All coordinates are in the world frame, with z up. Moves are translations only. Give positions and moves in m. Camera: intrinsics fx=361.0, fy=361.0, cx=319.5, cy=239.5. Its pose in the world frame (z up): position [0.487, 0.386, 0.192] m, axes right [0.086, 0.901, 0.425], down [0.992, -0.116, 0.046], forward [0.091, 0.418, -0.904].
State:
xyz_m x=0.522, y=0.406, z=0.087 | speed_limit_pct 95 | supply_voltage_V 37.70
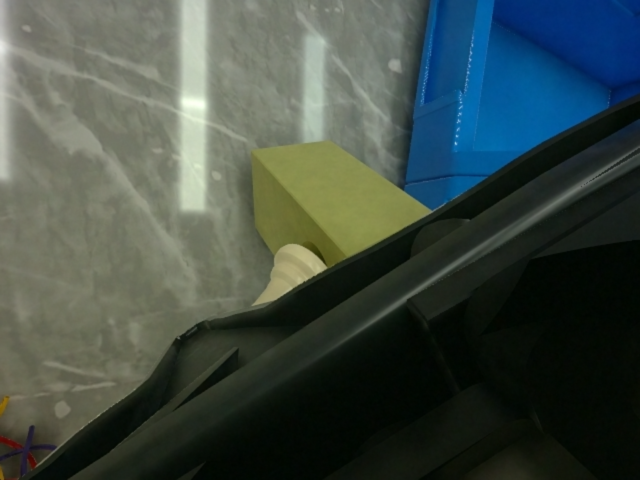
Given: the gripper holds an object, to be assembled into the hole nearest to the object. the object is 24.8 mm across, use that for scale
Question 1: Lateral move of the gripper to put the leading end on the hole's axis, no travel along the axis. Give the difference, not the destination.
x=0.005, y=0.001, z=-0.011
